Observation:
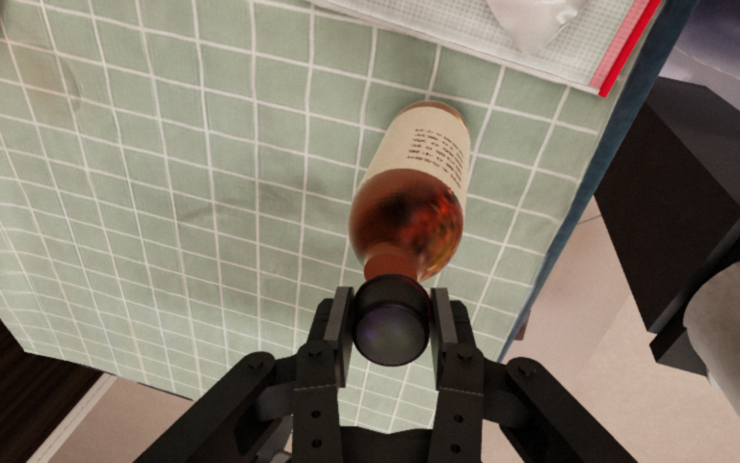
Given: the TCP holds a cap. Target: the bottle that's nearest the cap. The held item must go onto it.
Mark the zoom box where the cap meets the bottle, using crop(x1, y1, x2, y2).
crop(320, 190, 500, 370)
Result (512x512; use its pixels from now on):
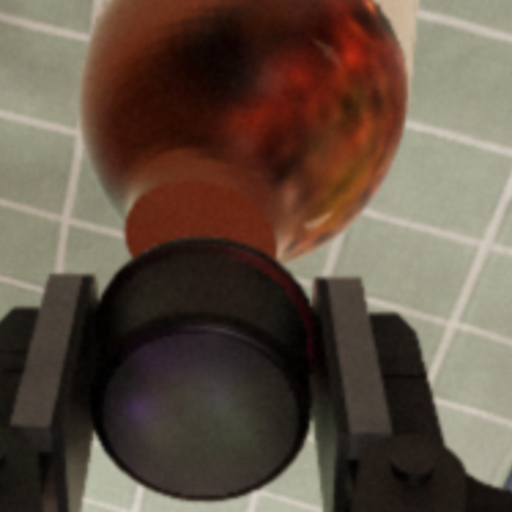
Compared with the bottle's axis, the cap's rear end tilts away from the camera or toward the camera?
Toward
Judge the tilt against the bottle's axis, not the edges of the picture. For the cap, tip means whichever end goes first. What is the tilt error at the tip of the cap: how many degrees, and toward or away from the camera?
14.4° away from the camera
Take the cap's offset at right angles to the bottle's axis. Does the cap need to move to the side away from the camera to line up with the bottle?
Yes
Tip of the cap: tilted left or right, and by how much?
Left by 5.2°
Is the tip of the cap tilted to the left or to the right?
The tip is tilted to the left.
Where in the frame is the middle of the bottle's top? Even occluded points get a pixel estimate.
[199, 242]
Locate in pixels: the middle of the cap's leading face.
[205, 334]
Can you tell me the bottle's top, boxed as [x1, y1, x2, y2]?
[123, 180, 277, 301]
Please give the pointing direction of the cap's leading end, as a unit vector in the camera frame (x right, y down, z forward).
[0.08, -0.37, 0.93]
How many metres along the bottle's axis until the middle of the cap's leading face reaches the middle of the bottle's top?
0.0245 m
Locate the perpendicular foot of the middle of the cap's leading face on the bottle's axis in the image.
[170, 344]
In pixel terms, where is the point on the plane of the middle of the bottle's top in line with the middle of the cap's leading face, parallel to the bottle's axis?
[231, 232]
